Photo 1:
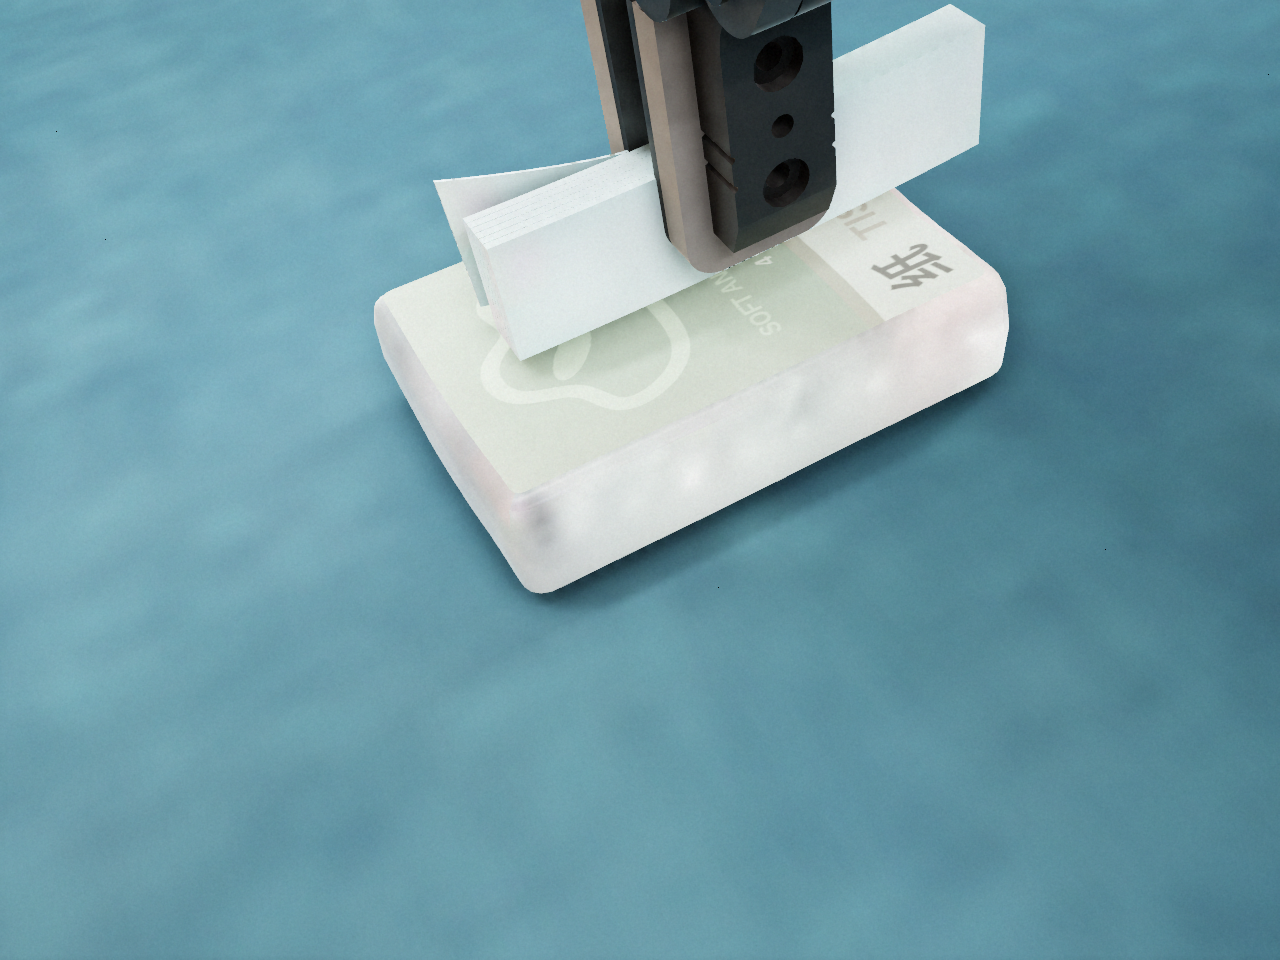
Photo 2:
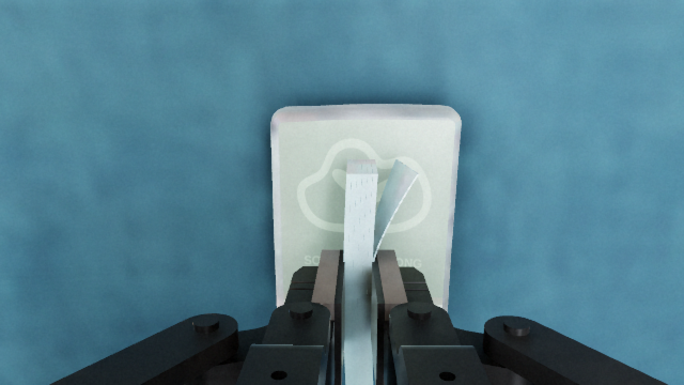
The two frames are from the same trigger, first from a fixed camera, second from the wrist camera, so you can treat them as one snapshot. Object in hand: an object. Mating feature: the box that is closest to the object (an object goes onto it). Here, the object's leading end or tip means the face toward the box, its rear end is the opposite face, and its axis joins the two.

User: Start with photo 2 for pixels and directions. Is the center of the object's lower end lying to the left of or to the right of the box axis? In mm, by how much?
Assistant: left, 1.7 mm
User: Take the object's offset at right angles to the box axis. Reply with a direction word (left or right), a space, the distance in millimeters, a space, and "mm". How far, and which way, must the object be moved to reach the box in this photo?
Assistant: right 1.7 mm
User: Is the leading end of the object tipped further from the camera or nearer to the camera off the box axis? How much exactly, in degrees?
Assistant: further, 1°
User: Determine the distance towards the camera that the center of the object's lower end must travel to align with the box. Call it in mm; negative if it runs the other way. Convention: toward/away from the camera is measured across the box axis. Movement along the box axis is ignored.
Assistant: +11.0
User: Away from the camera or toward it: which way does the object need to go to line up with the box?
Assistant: toward
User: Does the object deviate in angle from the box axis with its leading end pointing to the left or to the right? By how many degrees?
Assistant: right, 1°
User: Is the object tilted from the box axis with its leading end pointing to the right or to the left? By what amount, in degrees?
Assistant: right, 1°
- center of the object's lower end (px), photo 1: (740, 230)
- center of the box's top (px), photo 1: (674, 279)
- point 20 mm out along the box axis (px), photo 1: (654, 157)
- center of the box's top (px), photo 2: (365, 243)
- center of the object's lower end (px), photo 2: (365, 282)
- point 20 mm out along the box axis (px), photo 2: (369, 270)
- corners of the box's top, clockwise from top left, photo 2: (276, 119), (456, 118), (443, 352), (284, 354)
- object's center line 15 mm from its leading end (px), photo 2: (366, 305)
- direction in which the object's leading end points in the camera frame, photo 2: [0.01, -0.25, 0.97]
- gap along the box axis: 3.4 mm
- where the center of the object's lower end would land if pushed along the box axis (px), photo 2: (364, 277)
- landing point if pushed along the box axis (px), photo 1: (742, 249)
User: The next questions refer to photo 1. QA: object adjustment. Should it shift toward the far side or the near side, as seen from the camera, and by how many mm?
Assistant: Near side, 4.6 mm
